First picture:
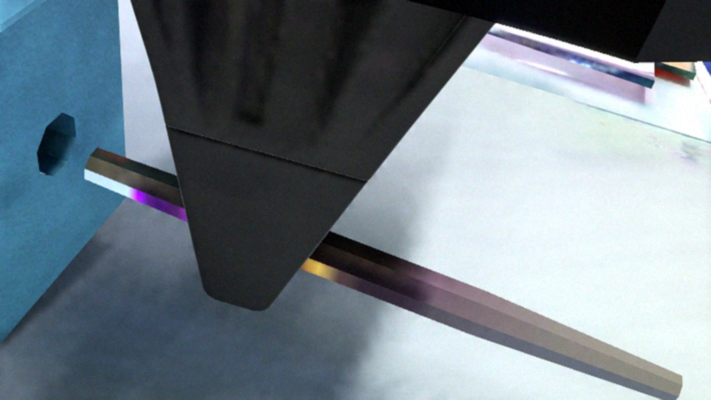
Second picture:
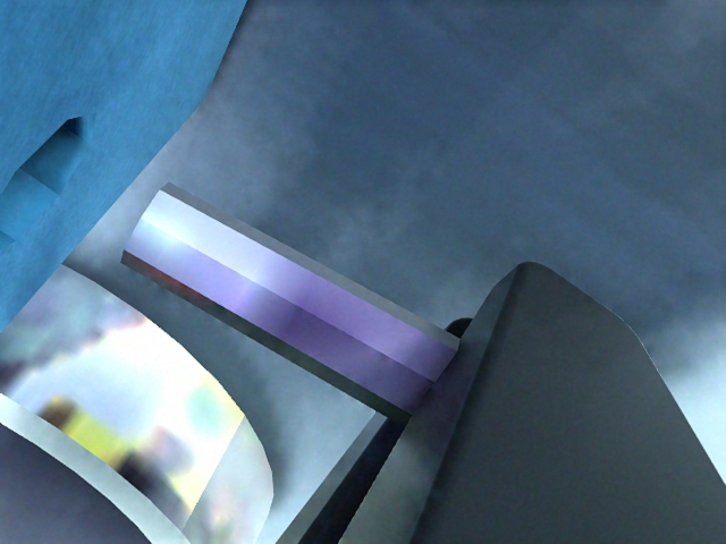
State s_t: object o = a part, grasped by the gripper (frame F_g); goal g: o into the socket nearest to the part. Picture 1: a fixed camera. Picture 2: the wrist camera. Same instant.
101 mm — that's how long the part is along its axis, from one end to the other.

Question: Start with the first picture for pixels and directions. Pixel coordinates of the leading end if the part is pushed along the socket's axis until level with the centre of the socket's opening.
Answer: (59,152)
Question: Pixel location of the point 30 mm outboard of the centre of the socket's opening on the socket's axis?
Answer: (224,202)
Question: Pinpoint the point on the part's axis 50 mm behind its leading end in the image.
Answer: (375,273)
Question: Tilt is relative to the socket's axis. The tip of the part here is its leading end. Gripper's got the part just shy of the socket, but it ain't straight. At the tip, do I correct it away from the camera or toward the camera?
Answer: Away
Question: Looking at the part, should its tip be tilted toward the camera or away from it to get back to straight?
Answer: away
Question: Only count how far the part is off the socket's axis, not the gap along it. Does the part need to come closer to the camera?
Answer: Yes.
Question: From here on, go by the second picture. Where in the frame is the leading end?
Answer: (144,221)
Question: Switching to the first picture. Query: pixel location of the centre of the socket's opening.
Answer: (57,144)
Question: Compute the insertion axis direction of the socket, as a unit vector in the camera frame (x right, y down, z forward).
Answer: [-0.94, -0.32, 0.13]
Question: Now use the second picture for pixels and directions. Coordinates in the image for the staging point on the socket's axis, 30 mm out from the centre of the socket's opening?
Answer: (421,444)
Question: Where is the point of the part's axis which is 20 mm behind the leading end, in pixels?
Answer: (406,368)
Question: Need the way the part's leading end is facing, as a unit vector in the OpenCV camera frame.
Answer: [-0.85, -0.49, -0.19]
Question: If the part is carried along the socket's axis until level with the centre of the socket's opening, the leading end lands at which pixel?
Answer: (59,162)
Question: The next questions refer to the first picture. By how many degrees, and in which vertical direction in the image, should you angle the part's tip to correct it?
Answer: 2° down
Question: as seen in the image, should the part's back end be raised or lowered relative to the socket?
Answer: it should be raised.
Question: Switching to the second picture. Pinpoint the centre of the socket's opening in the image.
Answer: (40,185)
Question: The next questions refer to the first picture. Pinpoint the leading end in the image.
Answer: (93,163)
